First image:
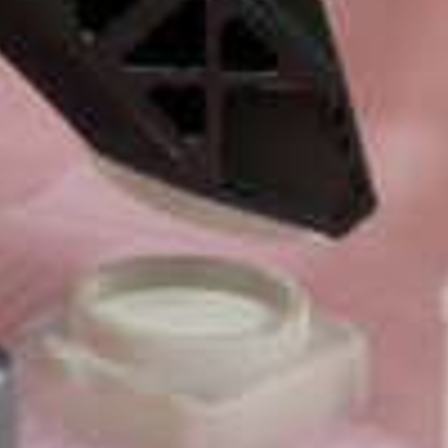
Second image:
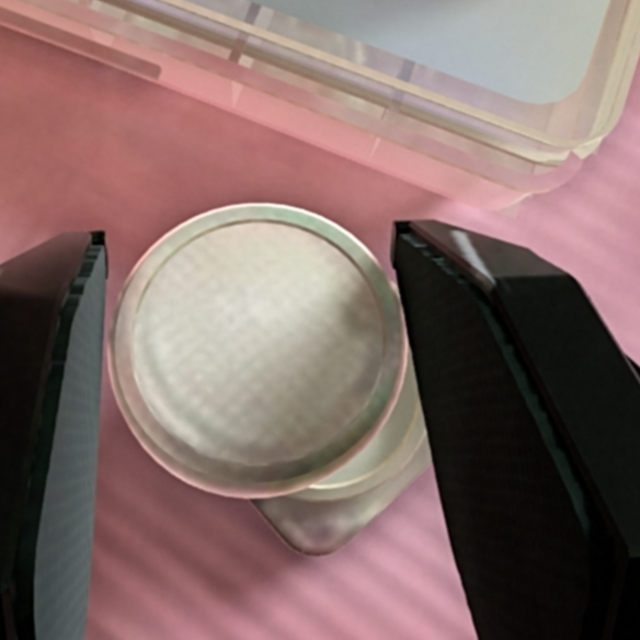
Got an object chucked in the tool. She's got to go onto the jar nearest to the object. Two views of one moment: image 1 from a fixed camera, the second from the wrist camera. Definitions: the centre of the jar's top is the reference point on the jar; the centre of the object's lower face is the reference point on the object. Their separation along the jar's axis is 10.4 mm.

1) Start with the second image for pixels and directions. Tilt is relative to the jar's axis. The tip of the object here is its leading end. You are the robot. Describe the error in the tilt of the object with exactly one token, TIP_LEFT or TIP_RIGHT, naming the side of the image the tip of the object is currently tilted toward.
TIP_LEFT

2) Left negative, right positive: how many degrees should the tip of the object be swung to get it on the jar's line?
4°

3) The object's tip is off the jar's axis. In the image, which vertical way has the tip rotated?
Down

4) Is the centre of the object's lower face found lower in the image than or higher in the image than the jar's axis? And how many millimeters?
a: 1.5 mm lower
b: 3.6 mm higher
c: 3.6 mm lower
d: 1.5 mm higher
b

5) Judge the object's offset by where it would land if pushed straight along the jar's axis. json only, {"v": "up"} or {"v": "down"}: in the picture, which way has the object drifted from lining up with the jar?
{"v": "up"}
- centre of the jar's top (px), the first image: [191, 295]
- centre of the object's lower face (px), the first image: [216, 176]
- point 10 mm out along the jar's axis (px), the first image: [194, 208]
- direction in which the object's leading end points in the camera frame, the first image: [-0.26, 0.90, 0.35]
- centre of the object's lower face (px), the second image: [256, 351]
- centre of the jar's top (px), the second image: [323, 386]
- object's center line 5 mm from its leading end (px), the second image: [258, 338]
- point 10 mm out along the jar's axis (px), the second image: [330, 386]
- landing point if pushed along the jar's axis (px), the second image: [256, 354]
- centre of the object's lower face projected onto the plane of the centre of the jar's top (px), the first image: [212, 267]

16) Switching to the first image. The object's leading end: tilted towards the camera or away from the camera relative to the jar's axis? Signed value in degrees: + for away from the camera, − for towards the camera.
1

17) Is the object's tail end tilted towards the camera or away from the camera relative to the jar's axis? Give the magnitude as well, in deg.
towards, 1°
